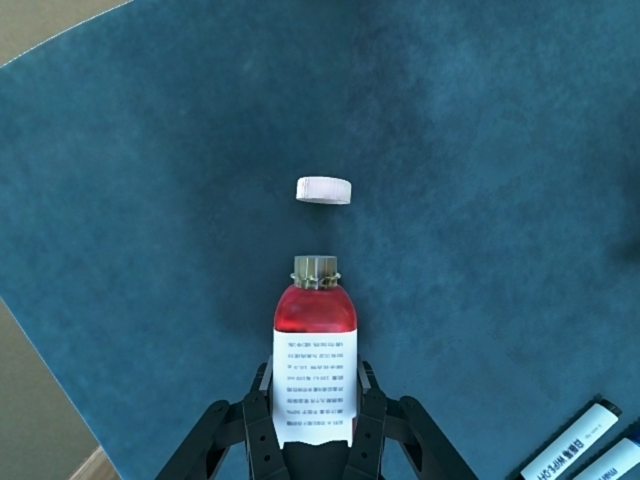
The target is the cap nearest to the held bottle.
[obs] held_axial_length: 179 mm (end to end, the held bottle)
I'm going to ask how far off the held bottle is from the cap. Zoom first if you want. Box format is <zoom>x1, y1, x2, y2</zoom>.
<zoom>200, 100, 460, 360</zoom>
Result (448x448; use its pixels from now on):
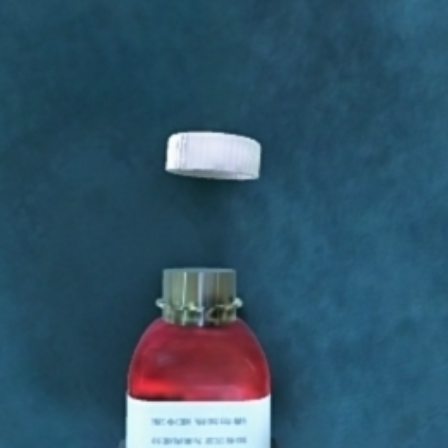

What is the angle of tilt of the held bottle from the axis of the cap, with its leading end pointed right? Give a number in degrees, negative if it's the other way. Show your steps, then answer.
Leading end at (199, 270)
50 mm back along its center line: (198, 380)
If it were straight, that would be at (191, 374)
The difference has a component of 7.7 px right
At about 2.17 px/mm, that's 7.7 / 2.17 = 3.5 mm
Its back end leans asin(3.5 / 50) = 4° that way, so its leading end points left
So: -4

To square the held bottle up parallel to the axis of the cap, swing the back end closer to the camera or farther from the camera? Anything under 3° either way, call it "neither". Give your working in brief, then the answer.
If it were straight, the held bottle would be seen about 100° from end-on
It's seen about 94° from end-on
Its back end leans 100 - 94 = 6° closer to the camera, so its leading end points farther from the camera
So: farther
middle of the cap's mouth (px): (212, 174)
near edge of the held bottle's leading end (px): (198, 272)
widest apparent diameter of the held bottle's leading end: 72 px
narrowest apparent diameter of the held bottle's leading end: 5 px
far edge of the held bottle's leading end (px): (200, 268)
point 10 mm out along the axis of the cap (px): (210, 197)
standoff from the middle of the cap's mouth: 43.0 mm
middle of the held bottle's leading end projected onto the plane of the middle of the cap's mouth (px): (206, 175)
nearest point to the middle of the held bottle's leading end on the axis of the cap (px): (204, 272)
